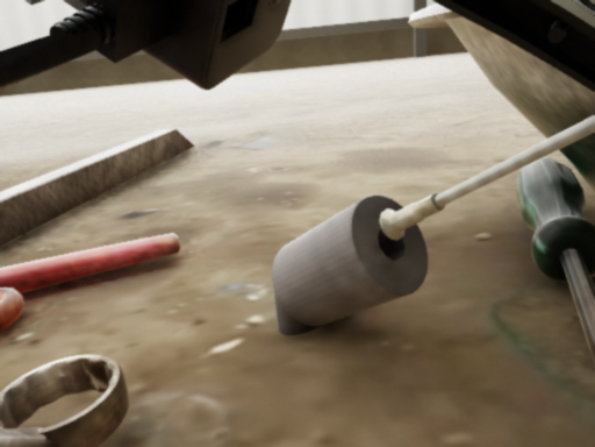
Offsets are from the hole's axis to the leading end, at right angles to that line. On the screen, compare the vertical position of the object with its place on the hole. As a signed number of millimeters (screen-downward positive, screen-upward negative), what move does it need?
+5 mm
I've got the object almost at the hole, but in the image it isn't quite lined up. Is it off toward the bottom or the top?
top
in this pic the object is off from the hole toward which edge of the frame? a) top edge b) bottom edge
a
